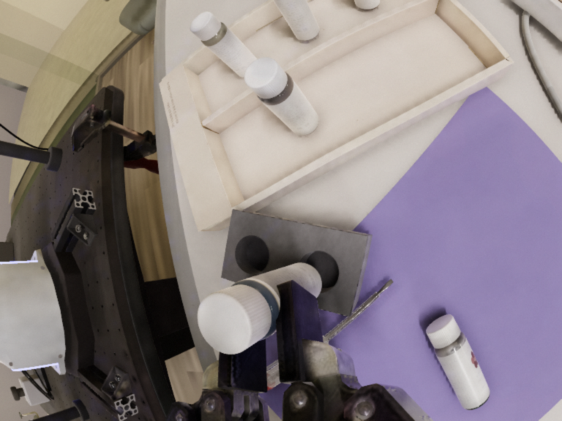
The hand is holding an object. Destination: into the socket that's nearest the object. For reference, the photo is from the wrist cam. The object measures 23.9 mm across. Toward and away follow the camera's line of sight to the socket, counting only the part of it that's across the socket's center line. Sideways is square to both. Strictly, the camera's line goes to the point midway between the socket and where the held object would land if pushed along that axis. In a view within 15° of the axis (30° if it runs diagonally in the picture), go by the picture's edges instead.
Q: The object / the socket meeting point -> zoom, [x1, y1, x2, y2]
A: [180, 180, 350, 350]
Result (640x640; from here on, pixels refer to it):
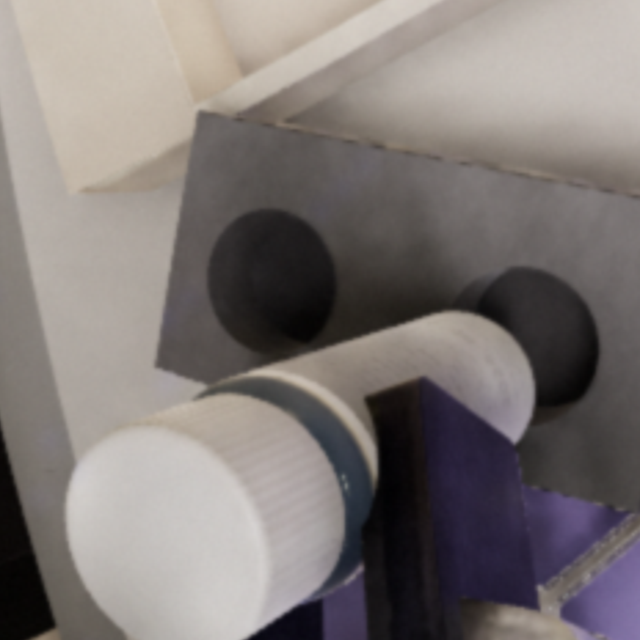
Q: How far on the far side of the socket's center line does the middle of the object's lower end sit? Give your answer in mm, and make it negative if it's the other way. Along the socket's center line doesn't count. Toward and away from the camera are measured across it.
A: 8
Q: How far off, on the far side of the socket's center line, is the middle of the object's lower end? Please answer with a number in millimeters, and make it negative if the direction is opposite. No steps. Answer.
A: 8
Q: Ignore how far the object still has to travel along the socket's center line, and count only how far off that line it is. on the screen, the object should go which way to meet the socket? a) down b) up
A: b
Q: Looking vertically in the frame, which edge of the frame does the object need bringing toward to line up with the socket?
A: The top edge
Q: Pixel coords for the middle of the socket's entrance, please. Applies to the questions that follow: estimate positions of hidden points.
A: [518, 347]
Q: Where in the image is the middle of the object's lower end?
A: [462, 386]
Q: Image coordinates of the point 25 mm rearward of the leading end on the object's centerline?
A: [400, 421]
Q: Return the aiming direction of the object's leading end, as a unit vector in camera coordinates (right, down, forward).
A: [0.39, 0.07, 0.92]
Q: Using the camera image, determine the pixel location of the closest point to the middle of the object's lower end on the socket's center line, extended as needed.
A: [502, 355]
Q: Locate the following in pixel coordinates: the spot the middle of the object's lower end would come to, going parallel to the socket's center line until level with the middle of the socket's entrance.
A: [480, 376]
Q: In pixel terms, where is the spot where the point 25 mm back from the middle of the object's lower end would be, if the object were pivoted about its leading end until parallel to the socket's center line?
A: [400, 420]
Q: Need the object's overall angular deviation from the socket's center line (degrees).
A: 0
